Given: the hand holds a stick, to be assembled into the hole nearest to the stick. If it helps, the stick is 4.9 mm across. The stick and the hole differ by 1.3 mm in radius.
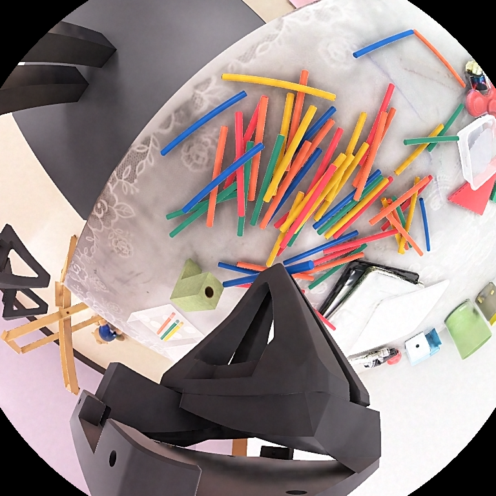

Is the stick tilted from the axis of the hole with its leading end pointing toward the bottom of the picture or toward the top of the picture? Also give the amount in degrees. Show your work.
Leading end at [224, 284]
50 mm back along its center line: [274, 273]
If it were straight, that would be at [283, 270]
The difference has a component of 1.0 px toward the bottom of the picture
At about 1.71 px/mm, that's 1.0 / 1.71 = 0.6 mm
Its rear end leans asin(0.6 / 50) = 1° that way, so its leading end points toward the top of the picture
Answer: Up, 1°
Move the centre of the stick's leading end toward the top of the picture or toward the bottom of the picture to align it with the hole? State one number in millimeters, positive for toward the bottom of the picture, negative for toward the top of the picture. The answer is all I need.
+3.1
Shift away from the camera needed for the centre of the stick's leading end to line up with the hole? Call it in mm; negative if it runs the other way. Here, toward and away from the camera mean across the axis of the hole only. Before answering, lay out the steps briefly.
Leading end at [224, 284], hole at [209, 292]
Gap along the axis ≈ 3.3 mm
Pushed straight in, it lands at [221, 285]
Its miss has a component of 13.6 px further from the camera
Scale that way ≈ 0.99 px/mm
Offset = 13.6 / 0.99 = 13.7 mm
Answer: -13.7
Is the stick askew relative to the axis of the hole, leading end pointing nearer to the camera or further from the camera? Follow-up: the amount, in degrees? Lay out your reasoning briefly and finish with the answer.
Leading end at [224, 284]
50 mm back along its center line: [274, 273]
If it were straight, that would be at [283, 270]
The difference has a component of 8.2 px nearer to the camera
At about 0.8 px/mm, that's 8.2 / 0.8 = 10.2 mm
Its rear end leans asin(10.2 / 50) = 12° that way, so its leading end points further from the camera
Answer: Further, 12°
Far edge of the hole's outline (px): [213, 291]
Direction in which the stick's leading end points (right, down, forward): [-0.64, 0.26, 0.72]
